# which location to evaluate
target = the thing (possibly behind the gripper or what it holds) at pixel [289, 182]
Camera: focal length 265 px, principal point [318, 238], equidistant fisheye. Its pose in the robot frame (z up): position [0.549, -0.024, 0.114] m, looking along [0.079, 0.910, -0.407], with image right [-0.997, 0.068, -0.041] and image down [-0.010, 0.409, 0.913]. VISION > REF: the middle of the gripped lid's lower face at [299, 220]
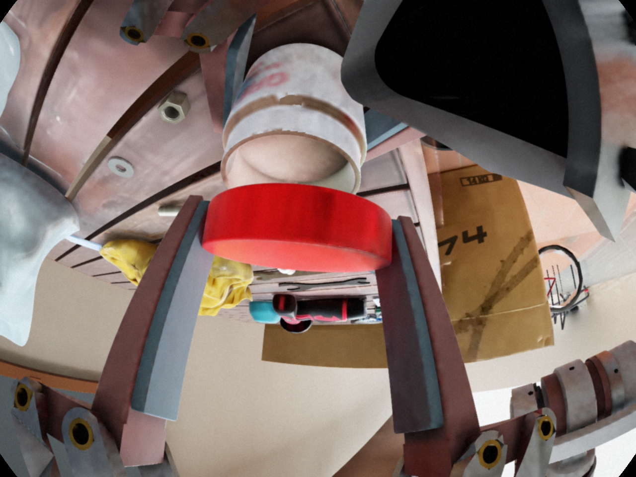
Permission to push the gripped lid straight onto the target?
No. Swing the gripped lid's back end 11.0° toward the camera, pivoting on its leading end. Move the gripped lid 4.6 mm left and 5.5 mm away from the camera. Then push it straight on.
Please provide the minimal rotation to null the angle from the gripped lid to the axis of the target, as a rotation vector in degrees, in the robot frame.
[11, -3, 0]
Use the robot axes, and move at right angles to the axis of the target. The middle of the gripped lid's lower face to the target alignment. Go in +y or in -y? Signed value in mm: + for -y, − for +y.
-4.5
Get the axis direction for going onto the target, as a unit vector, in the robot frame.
[0.00, 0.00, -1.00]
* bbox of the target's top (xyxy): [220, 131, 360, 216]
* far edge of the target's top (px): [287, 216]
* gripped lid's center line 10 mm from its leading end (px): [296, 252]
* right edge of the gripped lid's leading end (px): [385, 230]
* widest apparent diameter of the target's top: 141 px
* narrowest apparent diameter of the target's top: 84 px
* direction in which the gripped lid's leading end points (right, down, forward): [0.07, -0.97, 0.23]
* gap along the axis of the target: 17.9 mm
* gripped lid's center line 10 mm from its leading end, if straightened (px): [297, 251]
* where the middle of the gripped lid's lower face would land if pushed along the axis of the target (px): [303, 174]
